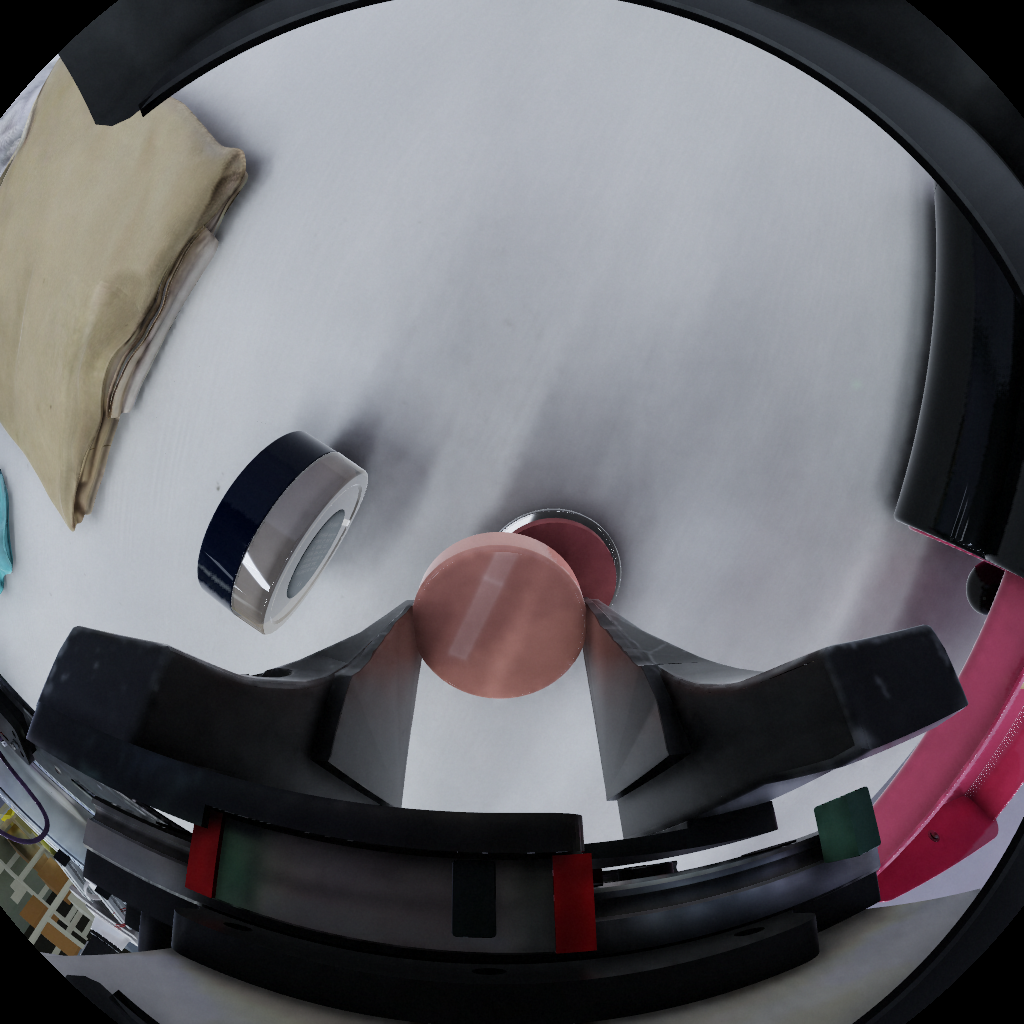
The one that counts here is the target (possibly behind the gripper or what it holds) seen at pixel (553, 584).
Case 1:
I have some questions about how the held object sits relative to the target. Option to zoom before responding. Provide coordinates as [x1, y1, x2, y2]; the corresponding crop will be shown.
[280, 420, 690, 830]
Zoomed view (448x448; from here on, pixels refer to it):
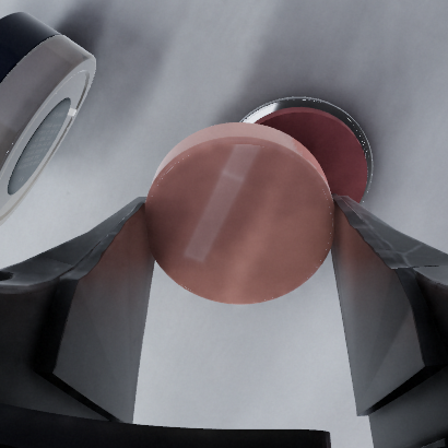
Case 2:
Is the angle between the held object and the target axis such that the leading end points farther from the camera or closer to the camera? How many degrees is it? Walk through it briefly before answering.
If it were straight, the held object would be seen about 28° from end-on
It's seen about 27° from end-on
Its rear end leans 28 - 27 = 1° closer to the camera, so its leading end points farther from the camera
=> Farther, 1°
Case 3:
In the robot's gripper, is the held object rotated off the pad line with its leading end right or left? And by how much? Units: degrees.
0°
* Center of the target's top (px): [298, 180]
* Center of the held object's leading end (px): [239, 208]
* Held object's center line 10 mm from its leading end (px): [239, 224]
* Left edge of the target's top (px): [227, 186]
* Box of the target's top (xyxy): [226, 111, 367, 241]
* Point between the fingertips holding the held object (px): [239, 192]
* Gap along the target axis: 17.7 mm
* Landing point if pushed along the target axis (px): [241, 184]
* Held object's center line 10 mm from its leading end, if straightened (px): [239, 224]
